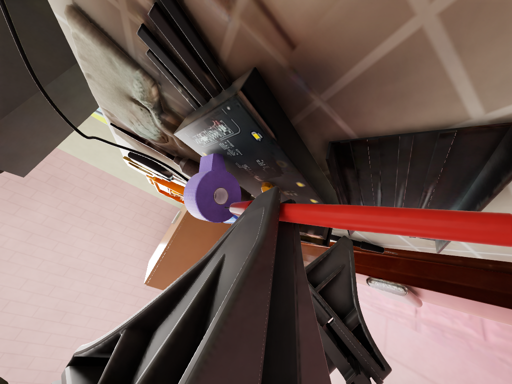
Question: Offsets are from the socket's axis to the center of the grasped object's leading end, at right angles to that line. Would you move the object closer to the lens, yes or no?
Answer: Yes
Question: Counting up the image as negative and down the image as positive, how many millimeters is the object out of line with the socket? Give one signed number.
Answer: +7.9 mm
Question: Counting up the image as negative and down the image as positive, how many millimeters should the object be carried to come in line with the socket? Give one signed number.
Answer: -7.9 mm
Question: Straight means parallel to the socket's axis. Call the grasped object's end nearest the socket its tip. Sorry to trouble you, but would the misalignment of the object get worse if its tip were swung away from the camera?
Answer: Yes
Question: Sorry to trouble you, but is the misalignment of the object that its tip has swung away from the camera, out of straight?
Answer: Yes
